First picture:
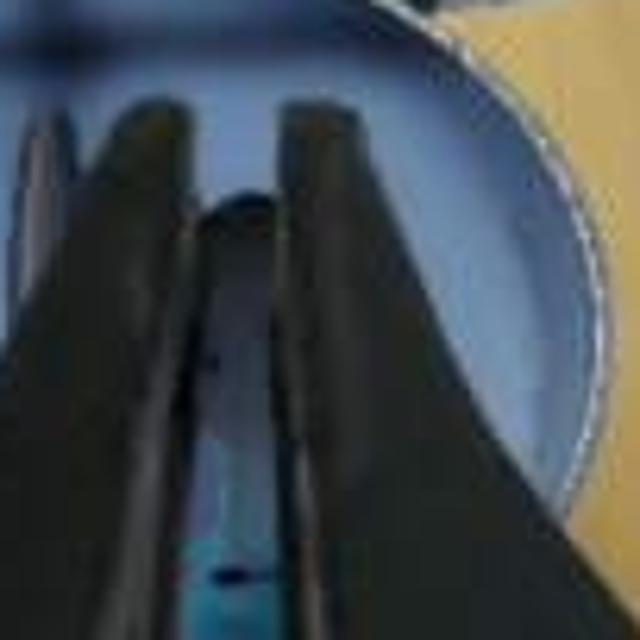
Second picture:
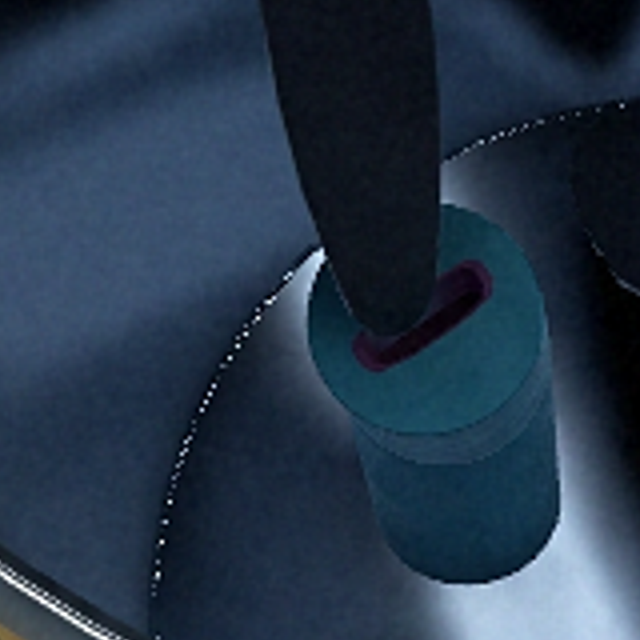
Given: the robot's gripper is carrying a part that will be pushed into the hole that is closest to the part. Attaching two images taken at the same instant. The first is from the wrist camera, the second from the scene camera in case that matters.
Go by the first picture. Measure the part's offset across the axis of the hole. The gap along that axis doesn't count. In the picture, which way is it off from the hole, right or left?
right
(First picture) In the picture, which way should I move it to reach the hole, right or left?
left
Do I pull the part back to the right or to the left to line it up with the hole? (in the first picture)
left
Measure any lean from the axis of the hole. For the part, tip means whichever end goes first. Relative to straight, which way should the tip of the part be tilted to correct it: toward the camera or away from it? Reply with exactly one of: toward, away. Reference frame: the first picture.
toward
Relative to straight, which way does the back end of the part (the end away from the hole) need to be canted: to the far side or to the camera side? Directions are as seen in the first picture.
Far side
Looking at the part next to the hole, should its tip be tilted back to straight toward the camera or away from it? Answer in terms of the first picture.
Its tip should be tilted back toward the camera.
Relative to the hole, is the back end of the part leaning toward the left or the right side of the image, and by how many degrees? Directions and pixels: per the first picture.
Toward the left side, 2 degrees
